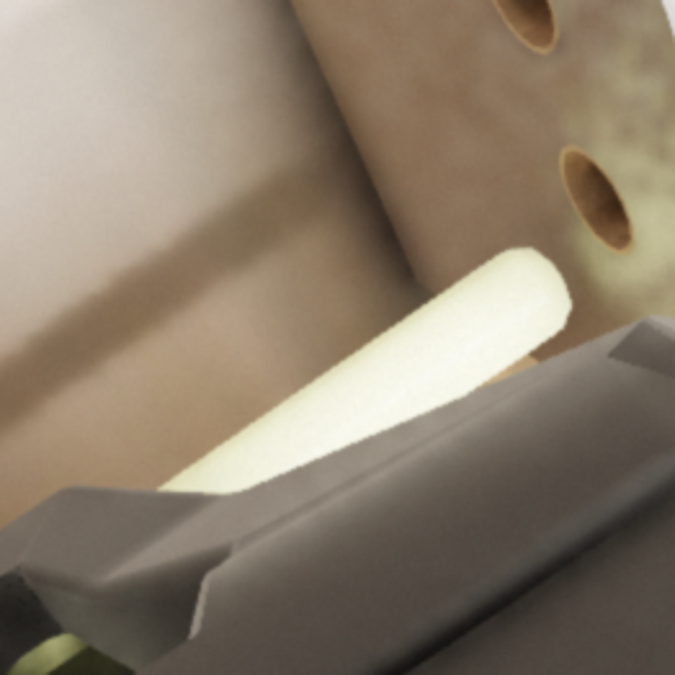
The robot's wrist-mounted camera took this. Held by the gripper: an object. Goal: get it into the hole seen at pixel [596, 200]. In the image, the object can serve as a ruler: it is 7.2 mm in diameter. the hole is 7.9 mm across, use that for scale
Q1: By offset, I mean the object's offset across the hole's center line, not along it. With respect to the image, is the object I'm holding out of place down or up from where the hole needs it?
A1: down

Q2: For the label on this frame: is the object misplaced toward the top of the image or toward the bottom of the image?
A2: Bottom

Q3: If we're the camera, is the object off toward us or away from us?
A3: away from us

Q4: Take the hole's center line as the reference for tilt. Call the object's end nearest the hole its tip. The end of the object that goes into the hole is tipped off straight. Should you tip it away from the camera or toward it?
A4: away

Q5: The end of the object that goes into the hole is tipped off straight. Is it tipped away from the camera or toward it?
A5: toward

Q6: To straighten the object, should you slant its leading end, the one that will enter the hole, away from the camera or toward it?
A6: away

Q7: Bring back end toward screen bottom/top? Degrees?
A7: Toward screen top, 3°
